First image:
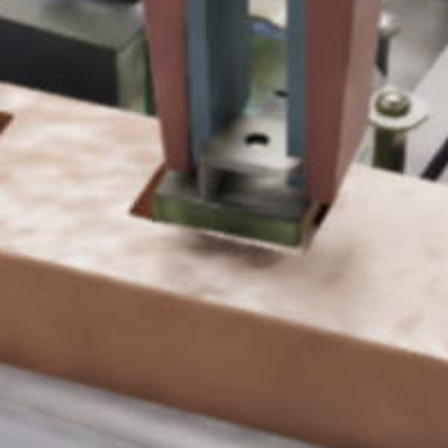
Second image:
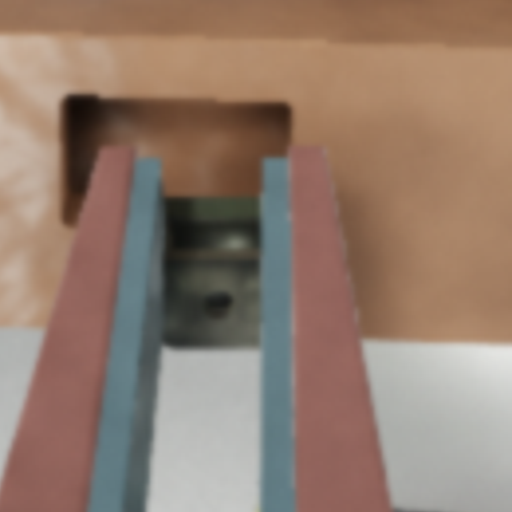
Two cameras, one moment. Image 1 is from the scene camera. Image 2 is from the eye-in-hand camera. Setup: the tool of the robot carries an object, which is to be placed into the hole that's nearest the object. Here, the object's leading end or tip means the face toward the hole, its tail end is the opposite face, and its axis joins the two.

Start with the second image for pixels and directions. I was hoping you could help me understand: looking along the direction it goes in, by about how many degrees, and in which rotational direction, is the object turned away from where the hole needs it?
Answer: 3° counterclockwise

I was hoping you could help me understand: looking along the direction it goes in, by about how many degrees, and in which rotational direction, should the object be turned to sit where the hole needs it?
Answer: 3° clockwise

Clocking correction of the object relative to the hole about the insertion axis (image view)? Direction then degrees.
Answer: CW 3 deg

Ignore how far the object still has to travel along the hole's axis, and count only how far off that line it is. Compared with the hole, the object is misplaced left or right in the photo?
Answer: Right

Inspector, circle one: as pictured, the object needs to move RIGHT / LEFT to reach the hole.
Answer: Left

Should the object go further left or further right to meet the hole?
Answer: left

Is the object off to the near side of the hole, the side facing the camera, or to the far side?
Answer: far
